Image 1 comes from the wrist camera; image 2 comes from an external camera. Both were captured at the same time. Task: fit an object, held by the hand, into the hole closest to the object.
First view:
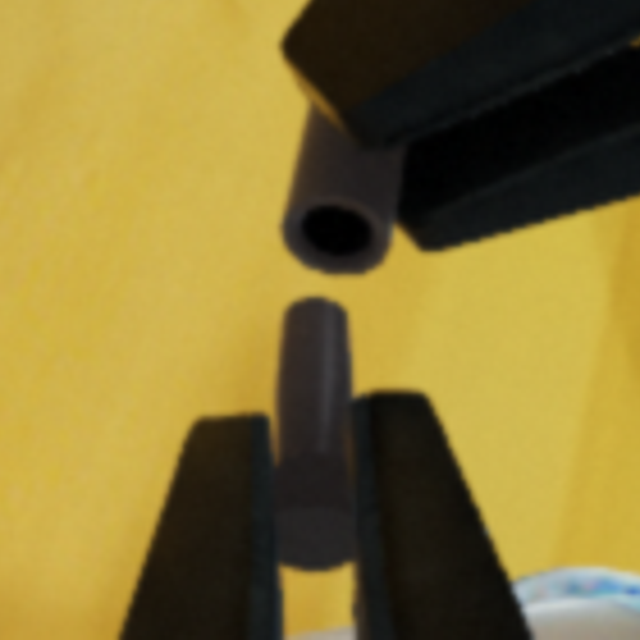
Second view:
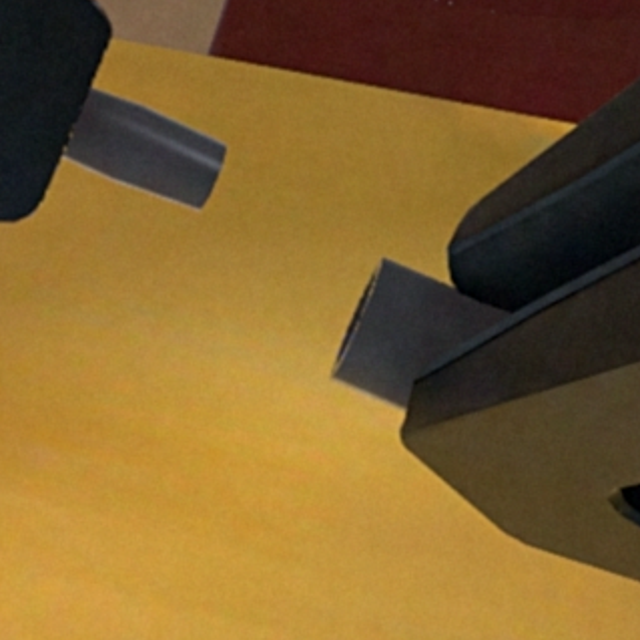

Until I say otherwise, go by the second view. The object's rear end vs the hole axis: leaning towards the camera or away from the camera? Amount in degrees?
9 degrees towards
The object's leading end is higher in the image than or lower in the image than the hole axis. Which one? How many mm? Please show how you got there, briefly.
Leading end at (212, 177), hole at (357, 319)
Gap along the axis ≈ 12.0 mm
Pushed straight in, it lands at (386, 253)
Its miss has a component of 72.5 px up in the image
Scale that way ≈ 15.73 px/mm
Offset = 72.5 / 15.73 = 4.6 mm
So: 4.6 mm higher
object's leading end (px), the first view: (315, 319)
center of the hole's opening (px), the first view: (336, 236)
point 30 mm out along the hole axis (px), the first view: (256, 608)
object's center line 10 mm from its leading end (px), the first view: (313, 450)
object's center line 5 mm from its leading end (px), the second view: (140, 148)
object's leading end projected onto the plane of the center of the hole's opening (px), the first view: (342, 192)
